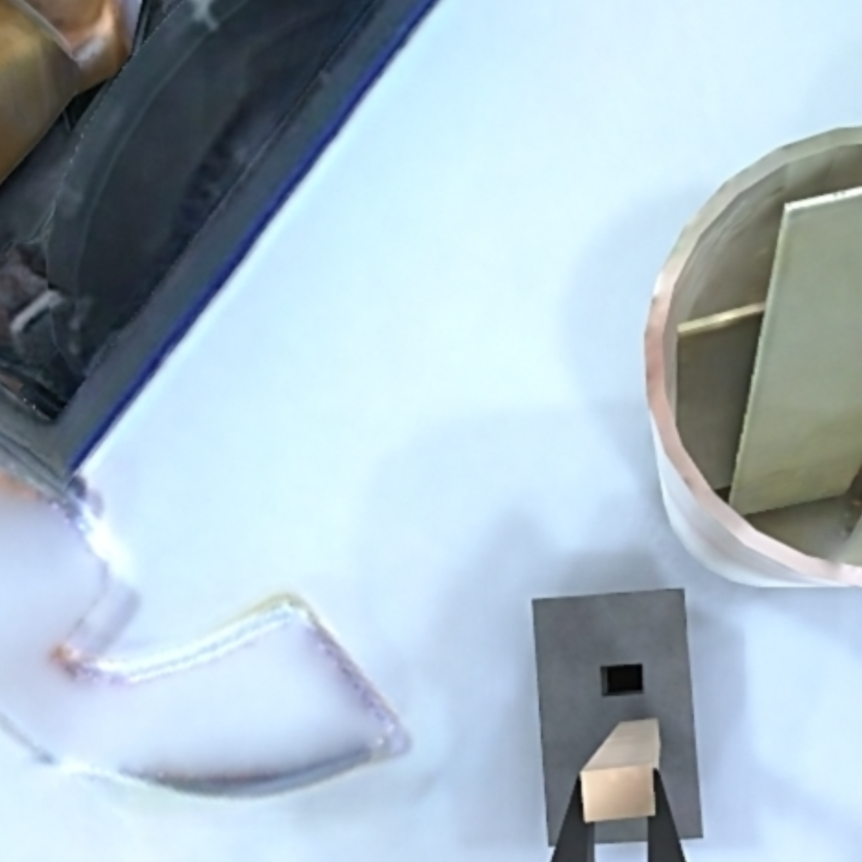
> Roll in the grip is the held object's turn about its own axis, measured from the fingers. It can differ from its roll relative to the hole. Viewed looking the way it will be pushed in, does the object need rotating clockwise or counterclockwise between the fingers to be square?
clockwise
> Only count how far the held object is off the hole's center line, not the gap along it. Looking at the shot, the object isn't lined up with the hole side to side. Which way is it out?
Right
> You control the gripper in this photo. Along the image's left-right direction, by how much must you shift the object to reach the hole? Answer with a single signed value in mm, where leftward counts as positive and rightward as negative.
+4.2 mm
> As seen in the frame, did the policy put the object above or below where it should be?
Below
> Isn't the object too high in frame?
No
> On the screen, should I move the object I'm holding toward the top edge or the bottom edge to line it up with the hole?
top
